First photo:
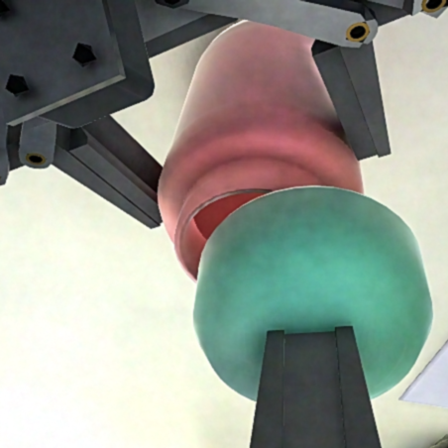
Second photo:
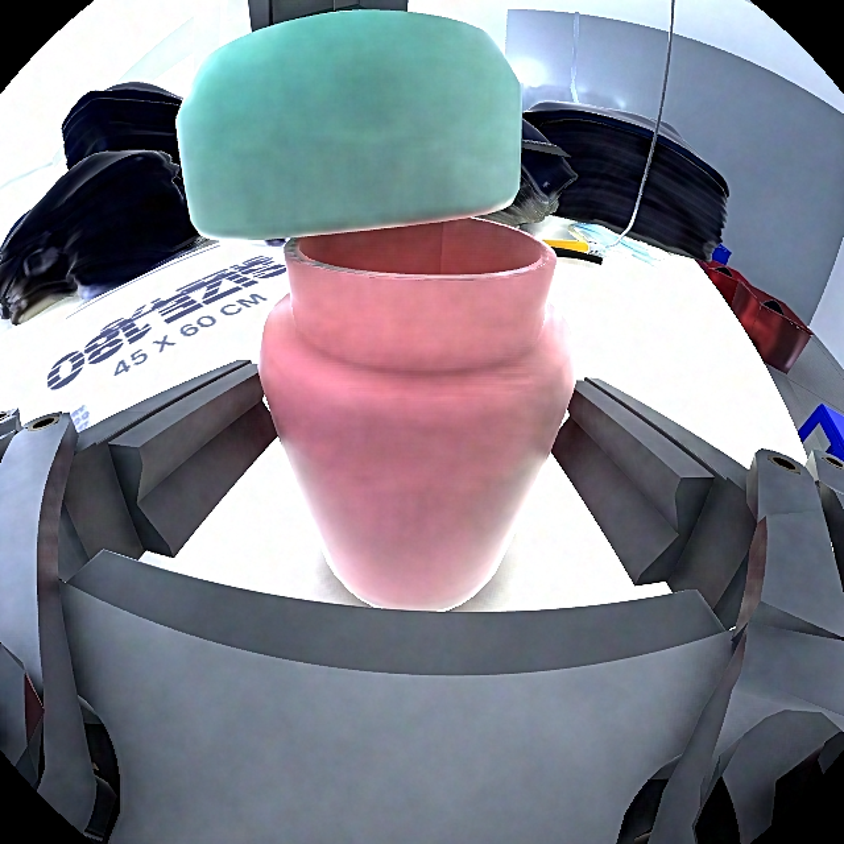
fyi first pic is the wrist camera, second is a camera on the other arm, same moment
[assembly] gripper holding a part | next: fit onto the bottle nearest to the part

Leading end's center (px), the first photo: (308, 273)
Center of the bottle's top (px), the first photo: (255, 251)
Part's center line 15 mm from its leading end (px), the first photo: (309, 304)
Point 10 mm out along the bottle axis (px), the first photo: (253, 271)
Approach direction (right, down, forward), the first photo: [0.06, -0.72, 0.70]
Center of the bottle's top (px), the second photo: (420, 233)
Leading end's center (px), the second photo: (352, 192)
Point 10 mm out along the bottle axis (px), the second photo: (421, 188)
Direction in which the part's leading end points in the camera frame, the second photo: [0.01, 0.69, 0.72]
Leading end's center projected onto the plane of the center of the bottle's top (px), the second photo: (353, 224)
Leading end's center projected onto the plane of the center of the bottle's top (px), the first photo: (308, 257)

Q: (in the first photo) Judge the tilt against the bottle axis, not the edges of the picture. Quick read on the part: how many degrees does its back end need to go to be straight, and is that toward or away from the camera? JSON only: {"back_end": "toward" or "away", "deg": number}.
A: {"back_end": "away", "deg": 4}

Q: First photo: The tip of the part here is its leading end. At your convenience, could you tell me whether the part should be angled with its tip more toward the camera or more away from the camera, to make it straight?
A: Toward

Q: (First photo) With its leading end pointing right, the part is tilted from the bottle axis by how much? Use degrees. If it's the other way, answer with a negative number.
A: -1

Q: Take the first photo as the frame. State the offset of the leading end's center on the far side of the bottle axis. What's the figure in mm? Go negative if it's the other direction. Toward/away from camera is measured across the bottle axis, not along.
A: 2.1

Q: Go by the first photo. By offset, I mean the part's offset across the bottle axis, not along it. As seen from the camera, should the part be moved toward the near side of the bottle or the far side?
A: near
